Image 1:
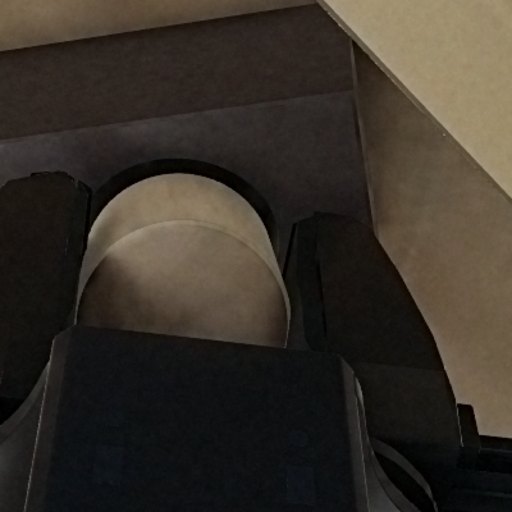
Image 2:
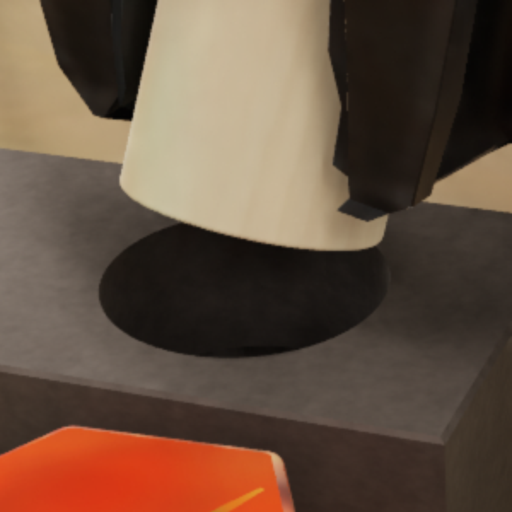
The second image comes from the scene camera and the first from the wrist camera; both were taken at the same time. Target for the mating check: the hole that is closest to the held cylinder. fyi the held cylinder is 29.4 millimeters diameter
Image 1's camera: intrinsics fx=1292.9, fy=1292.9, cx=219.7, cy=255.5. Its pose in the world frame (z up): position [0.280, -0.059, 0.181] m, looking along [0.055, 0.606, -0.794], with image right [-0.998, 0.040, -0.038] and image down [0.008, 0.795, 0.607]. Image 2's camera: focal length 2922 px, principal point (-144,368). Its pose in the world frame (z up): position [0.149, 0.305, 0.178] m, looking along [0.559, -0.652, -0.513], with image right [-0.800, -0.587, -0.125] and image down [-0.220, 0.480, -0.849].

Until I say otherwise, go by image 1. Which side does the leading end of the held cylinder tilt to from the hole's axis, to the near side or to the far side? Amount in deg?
22 degrees to the far side

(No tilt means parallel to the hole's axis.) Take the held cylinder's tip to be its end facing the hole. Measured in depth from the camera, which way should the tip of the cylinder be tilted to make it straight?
Toward the camera

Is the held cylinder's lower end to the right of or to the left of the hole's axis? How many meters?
0.000 m

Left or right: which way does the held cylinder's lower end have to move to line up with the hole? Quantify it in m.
0.000 m

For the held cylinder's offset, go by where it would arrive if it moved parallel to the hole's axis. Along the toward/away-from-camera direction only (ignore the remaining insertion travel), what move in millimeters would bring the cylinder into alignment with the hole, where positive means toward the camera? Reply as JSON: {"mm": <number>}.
{"mm": -2}

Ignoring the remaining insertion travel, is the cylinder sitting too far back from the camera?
No.

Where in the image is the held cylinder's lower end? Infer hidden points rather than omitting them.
(178,265)

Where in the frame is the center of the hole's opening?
(179,242)

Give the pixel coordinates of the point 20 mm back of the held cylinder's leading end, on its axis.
(180,304)

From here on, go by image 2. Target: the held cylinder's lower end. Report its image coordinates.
(249,211)

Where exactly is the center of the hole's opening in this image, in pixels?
(243,281)

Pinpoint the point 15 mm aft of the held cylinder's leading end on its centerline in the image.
(280,78)

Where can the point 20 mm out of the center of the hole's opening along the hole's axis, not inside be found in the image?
(232,120)

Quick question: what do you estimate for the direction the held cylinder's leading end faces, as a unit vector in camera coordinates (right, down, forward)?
[-0.18, 0.94, 0.29]

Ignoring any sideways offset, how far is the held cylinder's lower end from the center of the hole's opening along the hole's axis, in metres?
0.008 m

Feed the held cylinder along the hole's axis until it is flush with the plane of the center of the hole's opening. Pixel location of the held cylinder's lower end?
(253,275)

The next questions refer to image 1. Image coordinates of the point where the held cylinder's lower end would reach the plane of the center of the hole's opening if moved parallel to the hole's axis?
(181,234)
